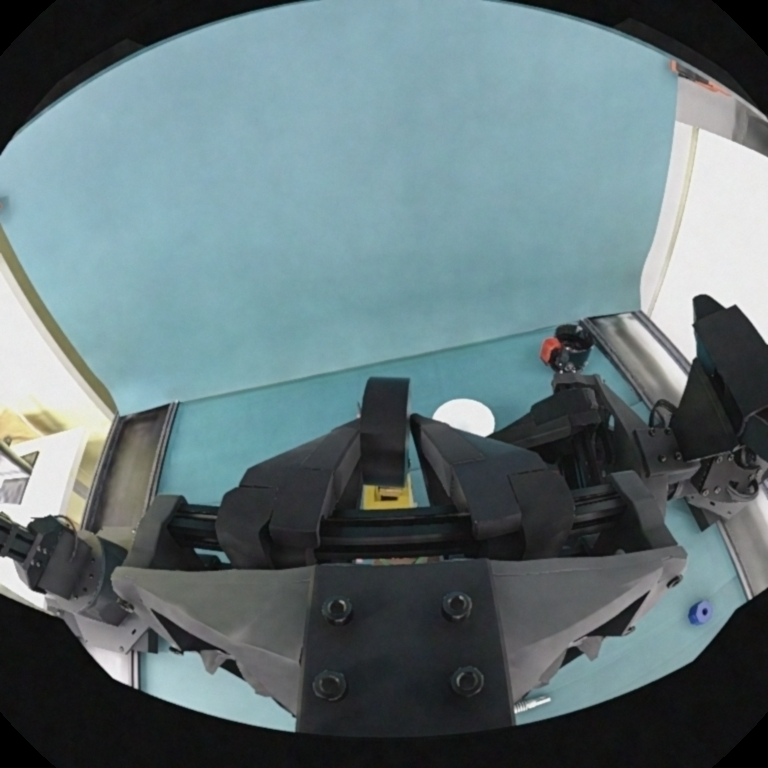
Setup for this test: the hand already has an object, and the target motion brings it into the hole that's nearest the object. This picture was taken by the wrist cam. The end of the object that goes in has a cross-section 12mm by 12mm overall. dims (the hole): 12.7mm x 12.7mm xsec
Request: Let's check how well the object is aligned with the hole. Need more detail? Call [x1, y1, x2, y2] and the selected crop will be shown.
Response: [340, 430, 440, 530]
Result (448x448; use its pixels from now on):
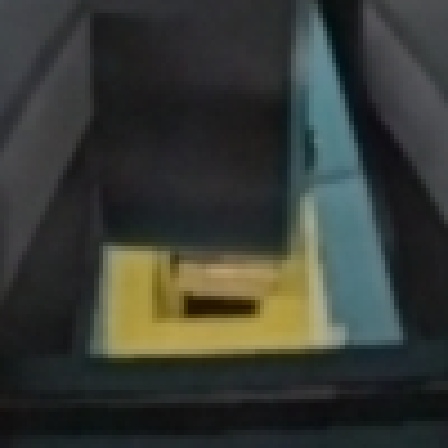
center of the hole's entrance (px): x=208, y=271
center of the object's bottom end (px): x=233, y=262
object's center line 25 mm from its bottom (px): x=226, y=152
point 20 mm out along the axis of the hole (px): x=188, y=199
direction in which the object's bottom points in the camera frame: [0.05, 0.74, 0.67]
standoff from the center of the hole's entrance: 5.3 mm
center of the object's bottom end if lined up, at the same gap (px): x=203, y=253
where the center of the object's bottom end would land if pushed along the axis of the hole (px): x=238, y=280
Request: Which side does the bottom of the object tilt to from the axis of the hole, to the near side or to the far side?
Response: near side
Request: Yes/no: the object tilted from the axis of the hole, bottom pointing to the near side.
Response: yes
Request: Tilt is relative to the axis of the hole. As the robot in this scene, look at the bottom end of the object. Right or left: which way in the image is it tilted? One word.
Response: left
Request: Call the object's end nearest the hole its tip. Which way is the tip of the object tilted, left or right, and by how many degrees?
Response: Left, 5 degrees
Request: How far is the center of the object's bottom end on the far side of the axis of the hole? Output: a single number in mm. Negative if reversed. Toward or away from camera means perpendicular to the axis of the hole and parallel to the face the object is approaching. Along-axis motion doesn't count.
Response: -2.4
